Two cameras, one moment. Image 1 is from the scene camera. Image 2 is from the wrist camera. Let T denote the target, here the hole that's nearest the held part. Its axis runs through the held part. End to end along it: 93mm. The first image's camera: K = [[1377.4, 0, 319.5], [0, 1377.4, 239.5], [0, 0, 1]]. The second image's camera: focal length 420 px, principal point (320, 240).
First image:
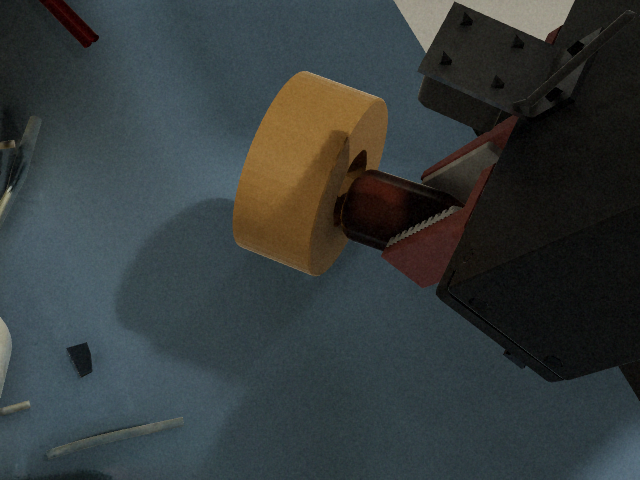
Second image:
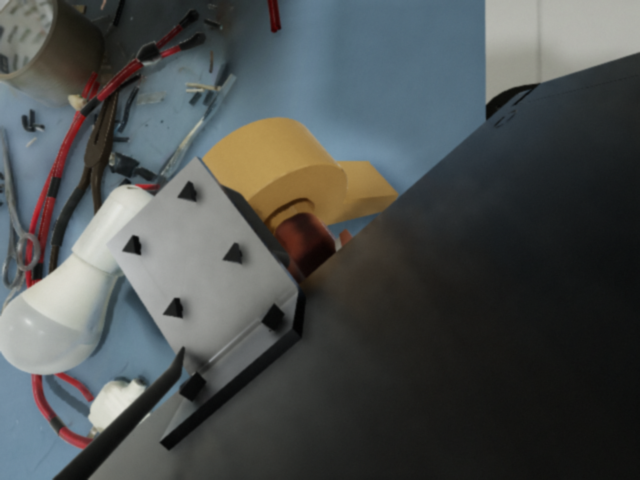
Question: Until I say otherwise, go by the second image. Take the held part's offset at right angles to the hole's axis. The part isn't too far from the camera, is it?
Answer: Yes, it is.

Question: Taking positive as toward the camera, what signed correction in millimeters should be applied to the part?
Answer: +5.4 mm

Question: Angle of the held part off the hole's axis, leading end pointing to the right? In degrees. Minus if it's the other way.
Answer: 1
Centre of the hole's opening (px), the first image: (350, 188)
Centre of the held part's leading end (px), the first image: (350, 200)
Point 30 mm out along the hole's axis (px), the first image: (430, 219)
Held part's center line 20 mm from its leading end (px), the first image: (403, 218)
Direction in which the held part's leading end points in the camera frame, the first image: [-0.90, -0.31, 0.30]
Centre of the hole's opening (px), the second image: (287, 221)
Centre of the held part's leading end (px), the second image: (291, 228)
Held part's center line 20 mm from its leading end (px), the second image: (314, 261)
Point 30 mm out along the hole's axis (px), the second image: (326, 274)
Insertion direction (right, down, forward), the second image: [-0.56, -0.73, 0.39]
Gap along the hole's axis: 0.08 cm
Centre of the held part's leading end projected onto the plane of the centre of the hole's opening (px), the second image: (290, 226)
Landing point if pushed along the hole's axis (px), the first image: (348, 200)

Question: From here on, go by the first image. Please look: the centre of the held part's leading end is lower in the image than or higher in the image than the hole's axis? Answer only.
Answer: Lower

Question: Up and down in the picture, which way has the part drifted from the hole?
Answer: Down
